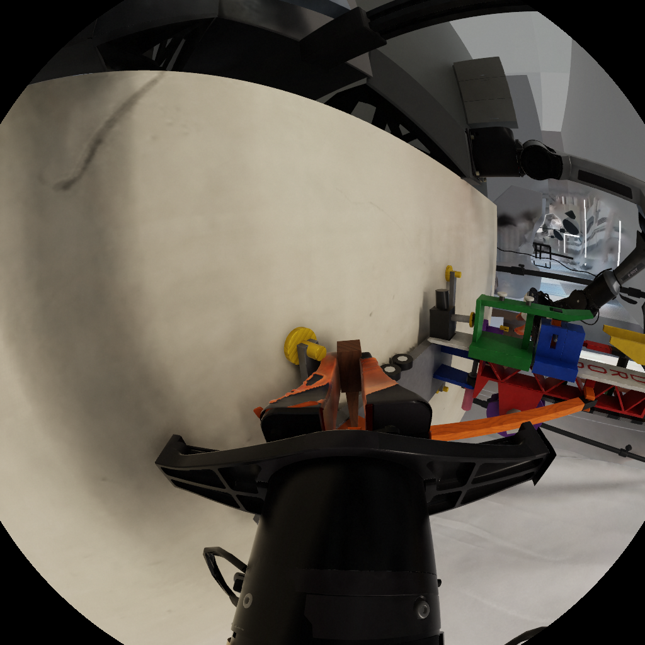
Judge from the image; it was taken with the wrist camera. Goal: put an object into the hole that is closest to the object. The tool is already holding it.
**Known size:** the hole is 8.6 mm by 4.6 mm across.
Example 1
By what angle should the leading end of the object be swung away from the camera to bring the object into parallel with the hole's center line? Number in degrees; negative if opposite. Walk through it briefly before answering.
If it were straight, the object would be seen about 47° from end-on
It's seen about 40° from end-on
Its back end leans 47 - 40 = 7° towards the camera, so its leading end points away from the camera
Final answer: -7
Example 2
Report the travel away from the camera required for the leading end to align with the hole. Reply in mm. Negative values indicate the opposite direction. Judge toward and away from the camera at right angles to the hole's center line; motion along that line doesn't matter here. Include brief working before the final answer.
Leading end at [354, 425], hole at [354, 429]
Gap along the axis ≈ 1.2 mm
Pushed straight in, it lands at [354, 426]
Its miss has a component of 3.7 px away from the camera
Scale that way ≈ 0.9 px/mm
Offset = 3.7 / 0.9 = 4.1 mm
Final answer: -4.1
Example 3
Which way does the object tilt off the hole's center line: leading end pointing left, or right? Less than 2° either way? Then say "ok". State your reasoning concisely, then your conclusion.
Leading end at [354, 425]
50 mm back along its center line: [350, 374]
If it were straight, that would be at [351, 369]
The difference has a component of 0.5 px left
At about 1.56 px/mm, that's 0.5 / 1.56 = 0.3 mm
Its back end leans asin(0.3 / 50) = 0° that way
Final answer: ok
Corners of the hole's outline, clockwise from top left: [348, 427], [360, 427], [360, 432], [348, 432]
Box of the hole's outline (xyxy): [348, 427, 360, 432]
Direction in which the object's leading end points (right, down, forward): [0.12, 0.88, 0.45]
